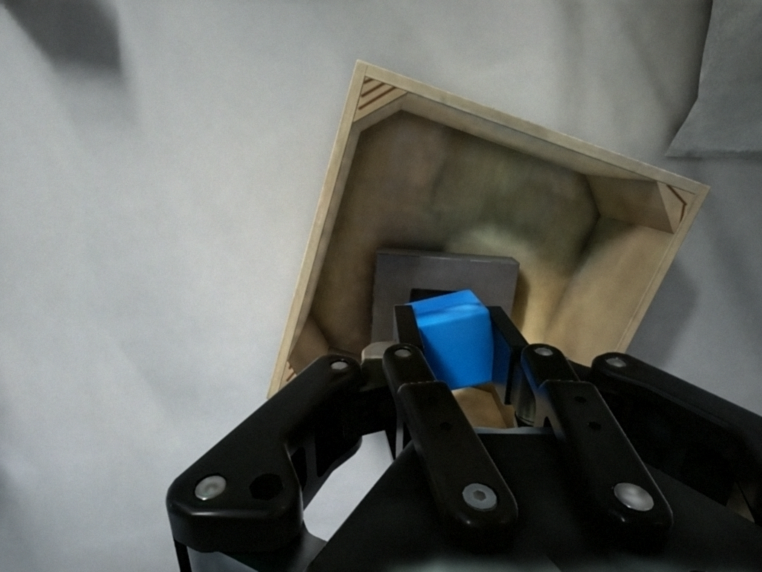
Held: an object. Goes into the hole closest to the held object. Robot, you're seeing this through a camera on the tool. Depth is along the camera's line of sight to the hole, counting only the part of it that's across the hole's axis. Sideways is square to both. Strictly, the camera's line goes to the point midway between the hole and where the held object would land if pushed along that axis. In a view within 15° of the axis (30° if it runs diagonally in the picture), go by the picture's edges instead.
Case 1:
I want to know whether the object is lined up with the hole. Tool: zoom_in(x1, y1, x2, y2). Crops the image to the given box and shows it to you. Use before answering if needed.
zoom_in(360, 230, 550, 420)
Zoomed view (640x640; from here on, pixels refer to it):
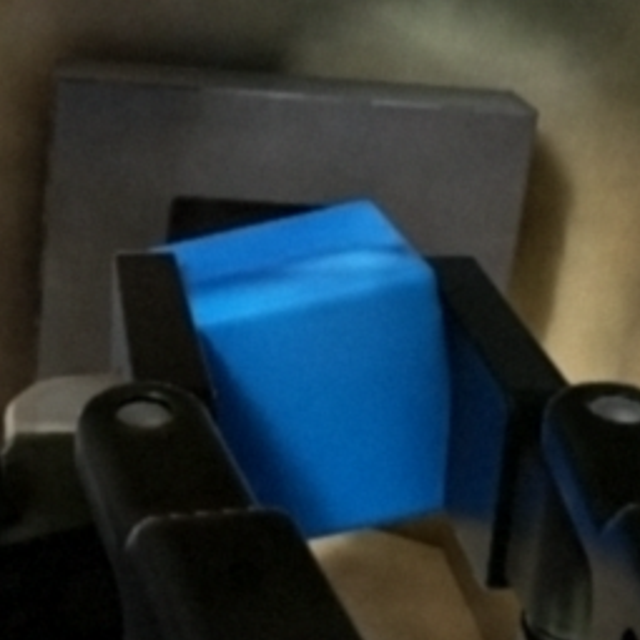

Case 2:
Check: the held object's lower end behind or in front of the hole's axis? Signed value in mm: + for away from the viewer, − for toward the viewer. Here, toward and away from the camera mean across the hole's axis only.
-8

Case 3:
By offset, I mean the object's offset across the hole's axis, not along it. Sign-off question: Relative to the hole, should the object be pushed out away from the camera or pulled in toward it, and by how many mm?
Out away from the camera, 8 mm

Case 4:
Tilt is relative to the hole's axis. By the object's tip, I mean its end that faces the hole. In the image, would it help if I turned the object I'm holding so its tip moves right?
Yes

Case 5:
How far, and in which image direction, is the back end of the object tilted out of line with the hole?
2° to the right

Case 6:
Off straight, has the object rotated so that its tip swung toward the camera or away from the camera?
Away from the camera

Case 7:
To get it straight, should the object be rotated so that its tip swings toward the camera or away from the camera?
Toward the camera

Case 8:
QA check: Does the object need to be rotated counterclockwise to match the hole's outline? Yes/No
No

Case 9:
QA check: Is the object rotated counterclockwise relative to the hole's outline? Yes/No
Yes
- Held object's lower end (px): (274,327)
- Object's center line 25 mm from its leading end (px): (312,405)
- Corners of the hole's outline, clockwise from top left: (170,194), (380,209), (354,392), (152,378)
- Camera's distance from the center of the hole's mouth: 21.6 cm
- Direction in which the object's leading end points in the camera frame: [-0.03, -0.24, 0.97]
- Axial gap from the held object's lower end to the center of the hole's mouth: 31 mm
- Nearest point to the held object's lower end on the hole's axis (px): (295,382)
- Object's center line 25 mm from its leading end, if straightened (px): (305,415)
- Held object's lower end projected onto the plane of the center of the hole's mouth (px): (246,247)
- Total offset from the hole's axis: 8 mm
